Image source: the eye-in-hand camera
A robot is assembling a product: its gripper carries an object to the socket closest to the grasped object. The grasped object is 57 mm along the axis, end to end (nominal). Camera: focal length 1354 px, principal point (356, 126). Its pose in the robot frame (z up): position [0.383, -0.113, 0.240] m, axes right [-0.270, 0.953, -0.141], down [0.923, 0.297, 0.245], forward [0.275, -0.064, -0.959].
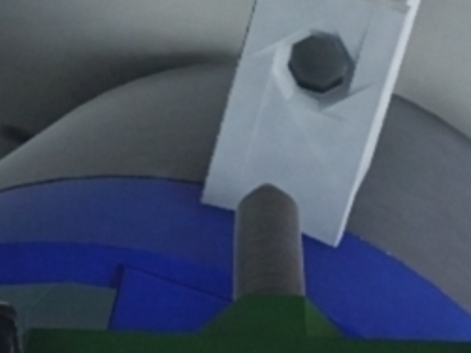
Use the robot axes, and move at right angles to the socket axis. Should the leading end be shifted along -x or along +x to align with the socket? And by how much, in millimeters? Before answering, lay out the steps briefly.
Move right ≈ -1.7 mm, along [-0.27, 0.96, 0.00]
Move toward the bottom of the picture ≈ -4.5 mm, along [0.96, 0.27, 0.00]
x: -1.7 × -0.27 + -4.5 × 0.96 = -3.9 mm
So: 3.9 mm -x
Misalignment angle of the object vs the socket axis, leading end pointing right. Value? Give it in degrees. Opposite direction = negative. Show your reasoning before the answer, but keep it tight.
Leading end at (267, 192)
20 mm back along its center line: (269, 304)
If it were straight, that would be at (217, 263)
The difference has a component of 49.0 px right
At about 11.98 px/mm, that's 49.0 / 11.98 = 4.1 mm
Its rear end leans asin(4.1 / 20) = 12° that way, so its leading end points left
So: -12
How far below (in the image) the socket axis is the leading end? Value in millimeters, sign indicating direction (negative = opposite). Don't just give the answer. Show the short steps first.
Leading end at (267, 192), socket at (312, 70)
Gap along the axis ≈ 35.2 mm
Pushed straight in, it lands at (326, 106)
Its miss has a component of 36.5 px toward the bottom of the picture
Scale that way ≈ 8.13 px/mm
Offset = 36.5 / 8.13 = 4.5 mm
So: 4.5
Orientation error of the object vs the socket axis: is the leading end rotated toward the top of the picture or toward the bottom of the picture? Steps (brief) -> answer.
Leading end at (267, 192)
20 mm back along its center line: (269, 304)
If it were straight, that would be at (217, 263)
The difference has a component of 41.8 px toward the bottom of the picture
At about 11.51 px/mm, that's 41.8 / 11.51 = 3.6 mm
Its rear end leans asin(3.6 / 20) = 10° that way, so its leading end points toward the top of the picture
So: up
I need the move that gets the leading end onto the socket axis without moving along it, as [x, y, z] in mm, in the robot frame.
[-3.8, -2.9, 0.0]
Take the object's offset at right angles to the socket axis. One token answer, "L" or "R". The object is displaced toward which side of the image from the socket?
R
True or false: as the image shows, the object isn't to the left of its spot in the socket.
True
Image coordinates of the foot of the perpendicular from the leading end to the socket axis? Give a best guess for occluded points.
(248, 146)
